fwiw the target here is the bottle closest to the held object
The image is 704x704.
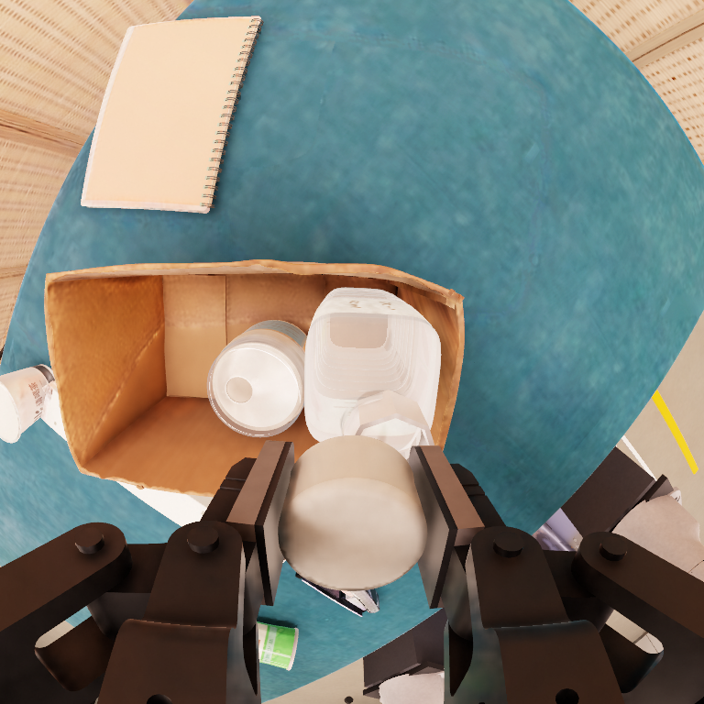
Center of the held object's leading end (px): (351, 491)
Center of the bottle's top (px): (391, 456)
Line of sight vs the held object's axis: 33°
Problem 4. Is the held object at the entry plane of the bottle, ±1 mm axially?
No
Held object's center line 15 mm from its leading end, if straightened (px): (352, 531)
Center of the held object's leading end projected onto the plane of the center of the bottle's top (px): (351, 467)
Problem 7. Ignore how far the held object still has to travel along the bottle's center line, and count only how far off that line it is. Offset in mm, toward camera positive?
-2 mm
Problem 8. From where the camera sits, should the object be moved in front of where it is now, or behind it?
in front
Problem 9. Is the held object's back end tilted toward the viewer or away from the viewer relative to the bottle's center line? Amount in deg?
3° toward
